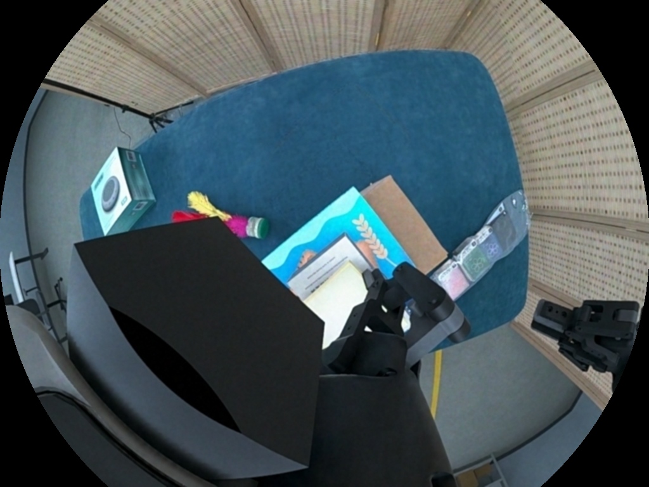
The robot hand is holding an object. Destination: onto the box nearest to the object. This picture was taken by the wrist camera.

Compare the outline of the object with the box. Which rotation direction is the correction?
Clockwise
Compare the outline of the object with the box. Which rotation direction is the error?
Counterclockwise
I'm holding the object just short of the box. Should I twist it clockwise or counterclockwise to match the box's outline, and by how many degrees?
Clockwise, 5 degrees.
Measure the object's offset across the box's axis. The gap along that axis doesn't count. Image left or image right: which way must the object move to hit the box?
Image right
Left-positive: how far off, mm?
6 mm
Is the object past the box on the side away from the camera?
Yes
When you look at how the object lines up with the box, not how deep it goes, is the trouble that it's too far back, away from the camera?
Yes
